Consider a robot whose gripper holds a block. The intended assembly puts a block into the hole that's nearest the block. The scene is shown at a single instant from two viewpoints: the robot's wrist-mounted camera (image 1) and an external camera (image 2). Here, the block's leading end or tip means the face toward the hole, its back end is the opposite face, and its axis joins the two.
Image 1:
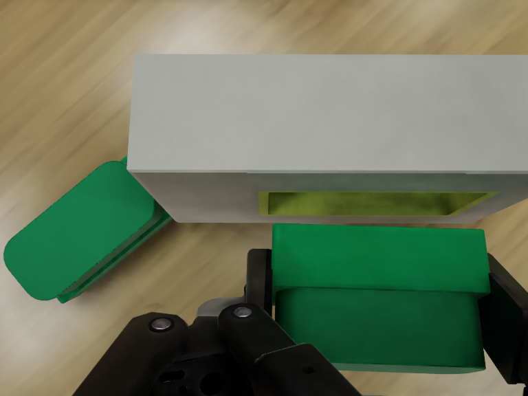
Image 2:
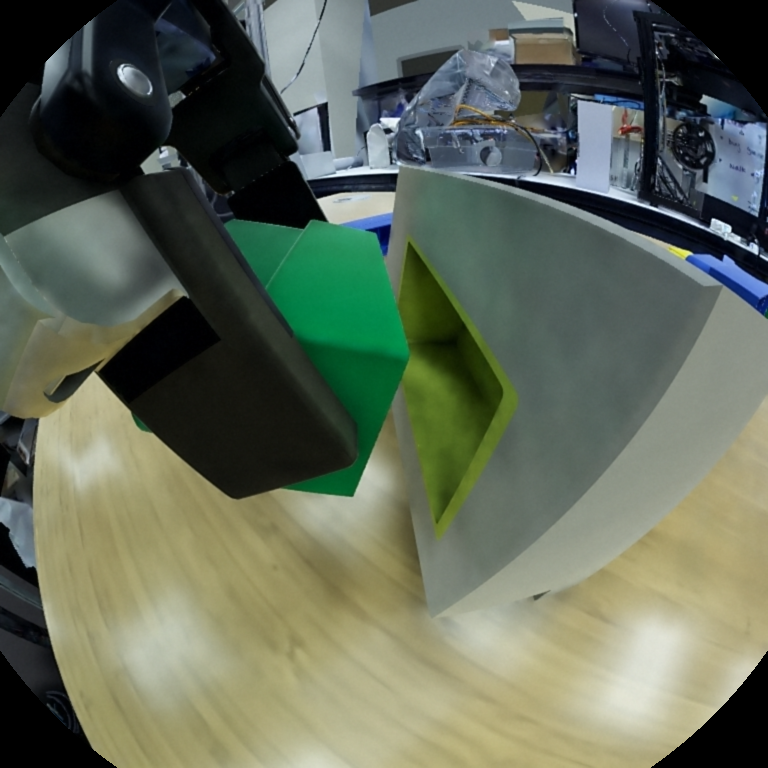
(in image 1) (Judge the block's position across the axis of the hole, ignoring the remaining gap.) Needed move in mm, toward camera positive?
-5 mm
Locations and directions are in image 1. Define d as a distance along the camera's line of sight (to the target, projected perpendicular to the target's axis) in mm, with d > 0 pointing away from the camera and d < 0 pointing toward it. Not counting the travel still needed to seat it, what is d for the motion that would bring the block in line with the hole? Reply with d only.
5
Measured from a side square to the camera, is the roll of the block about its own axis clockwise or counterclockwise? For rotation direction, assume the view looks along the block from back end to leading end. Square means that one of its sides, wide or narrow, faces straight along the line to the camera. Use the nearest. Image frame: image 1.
clockwise
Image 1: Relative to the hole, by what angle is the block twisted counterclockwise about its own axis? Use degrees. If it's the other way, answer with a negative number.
+1
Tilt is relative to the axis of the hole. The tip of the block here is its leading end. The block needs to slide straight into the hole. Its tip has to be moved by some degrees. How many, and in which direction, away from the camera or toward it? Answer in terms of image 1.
10 degrees, toward the camera.
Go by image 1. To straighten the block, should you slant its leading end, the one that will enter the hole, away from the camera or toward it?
toward
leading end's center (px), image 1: (368, 241)
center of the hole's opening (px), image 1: (367, 204)
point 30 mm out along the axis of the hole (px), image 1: (371, 295)
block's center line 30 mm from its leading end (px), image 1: (373, 336)
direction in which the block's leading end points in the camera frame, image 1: [0.03, -0.92, 0.38]
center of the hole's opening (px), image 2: (422, 353)
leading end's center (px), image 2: (366, 332)
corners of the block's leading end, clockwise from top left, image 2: (376, 232), (411, 355), (352, 499), (350, 324)
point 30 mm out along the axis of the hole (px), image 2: (289, 349)
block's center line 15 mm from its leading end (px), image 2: (298, 319)
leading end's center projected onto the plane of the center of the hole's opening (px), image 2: (424, 335)
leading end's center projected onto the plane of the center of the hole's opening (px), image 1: (367, 202)
